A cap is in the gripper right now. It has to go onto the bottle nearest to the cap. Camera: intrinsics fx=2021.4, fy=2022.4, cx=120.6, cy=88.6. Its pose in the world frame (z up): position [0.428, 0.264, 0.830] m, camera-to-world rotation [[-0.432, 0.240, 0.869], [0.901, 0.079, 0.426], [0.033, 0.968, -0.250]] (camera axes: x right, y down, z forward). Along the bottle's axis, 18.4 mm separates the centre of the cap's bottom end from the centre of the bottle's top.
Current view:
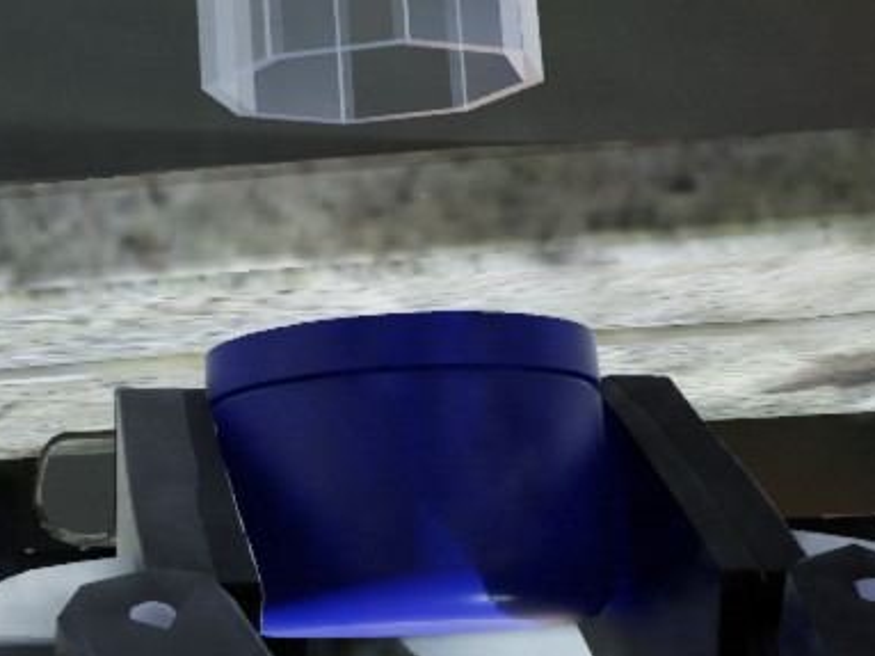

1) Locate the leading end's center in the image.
[397, 350]
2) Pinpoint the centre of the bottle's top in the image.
[373, 85]
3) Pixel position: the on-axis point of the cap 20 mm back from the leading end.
[417, 603]
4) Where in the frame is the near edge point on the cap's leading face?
[395, 312]
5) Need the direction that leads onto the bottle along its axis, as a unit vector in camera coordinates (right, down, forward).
[-0.03, -0.97, 0.25]
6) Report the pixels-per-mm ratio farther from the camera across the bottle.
3.2
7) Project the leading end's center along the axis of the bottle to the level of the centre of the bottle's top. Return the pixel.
[382, 130]
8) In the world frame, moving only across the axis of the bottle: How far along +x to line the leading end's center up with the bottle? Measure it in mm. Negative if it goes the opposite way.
-13
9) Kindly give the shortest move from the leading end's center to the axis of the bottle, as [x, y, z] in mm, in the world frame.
[-12.5, -8.9, 0.0]
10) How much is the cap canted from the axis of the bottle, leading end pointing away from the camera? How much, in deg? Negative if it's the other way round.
3
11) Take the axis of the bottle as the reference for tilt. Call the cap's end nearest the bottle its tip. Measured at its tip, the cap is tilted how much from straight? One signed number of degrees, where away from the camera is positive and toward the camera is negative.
+3°
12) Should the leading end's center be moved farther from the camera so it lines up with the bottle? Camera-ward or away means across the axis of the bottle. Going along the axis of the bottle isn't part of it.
no
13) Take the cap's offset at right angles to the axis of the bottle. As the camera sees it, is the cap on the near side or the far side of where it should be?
the far side
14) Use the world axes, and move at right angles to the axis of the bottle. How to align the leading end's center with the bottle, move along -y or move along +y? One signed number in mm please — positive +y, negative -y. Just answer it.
-9
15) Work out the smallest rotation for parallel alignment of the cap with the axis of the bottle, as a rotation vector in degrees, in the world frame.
[-1, 3, 0]
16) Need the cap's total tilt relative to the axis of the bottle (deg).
3°
